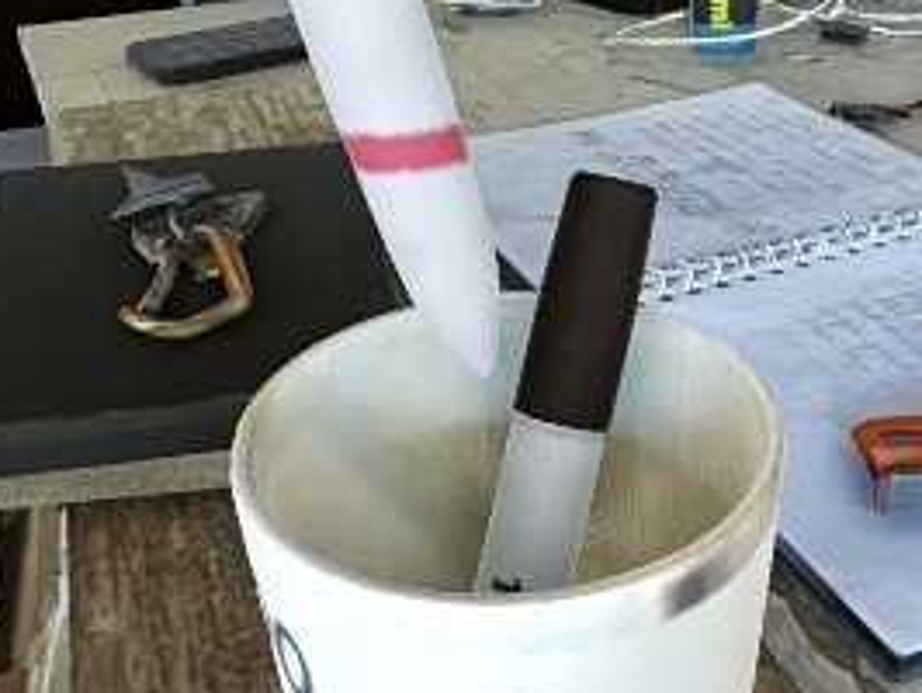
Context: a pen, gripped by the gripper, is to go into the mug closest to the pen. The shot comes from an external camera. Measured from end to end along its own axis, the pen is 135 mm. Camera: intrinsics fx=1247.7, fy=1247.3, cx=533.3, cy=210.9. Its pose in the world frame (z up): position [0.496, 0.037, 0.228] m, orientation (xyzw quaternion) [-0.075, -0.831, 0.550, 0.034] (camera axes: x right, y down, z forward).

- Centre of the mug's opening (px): (506, 422)
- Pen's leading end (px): (486, 375)
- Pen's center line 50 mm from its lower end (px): (398, 125)
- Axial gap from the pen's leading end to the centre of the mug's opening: 1.4 mm
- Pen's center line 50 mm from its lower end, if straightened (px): (472, 84)
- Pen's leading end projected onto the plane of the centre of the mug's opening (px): (486, 382)
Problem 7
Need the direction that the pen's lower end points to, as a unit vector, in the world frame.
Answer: [-0.23, -0.19, -0.95]
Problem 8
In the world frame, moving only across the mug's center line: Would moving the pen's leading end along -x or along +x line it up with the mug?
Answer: -x
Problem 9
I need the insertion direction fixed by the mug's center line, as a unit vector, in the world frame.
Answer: [0.00, 0.00, -1.00]
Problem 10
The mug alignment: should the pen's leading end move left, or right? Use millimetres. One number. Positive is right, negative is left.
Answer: 2.9
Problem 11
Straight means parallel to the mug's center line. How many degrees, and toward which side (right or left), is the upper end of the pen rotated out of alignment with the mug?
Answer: 12° to the left
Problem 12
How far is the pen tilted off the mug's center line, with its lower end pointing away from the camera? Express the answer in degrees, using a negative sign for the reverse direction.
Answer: 13
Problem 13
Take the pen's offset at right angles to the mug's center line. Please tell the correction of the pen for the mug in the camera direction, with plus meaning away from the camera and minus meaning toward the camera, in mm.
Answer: -12.4 mm
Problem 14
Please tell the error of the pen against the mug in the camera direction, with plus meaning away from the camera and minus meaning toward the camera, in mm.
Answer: +12.4 mm
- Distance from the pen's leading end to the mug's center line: 12.7 mm
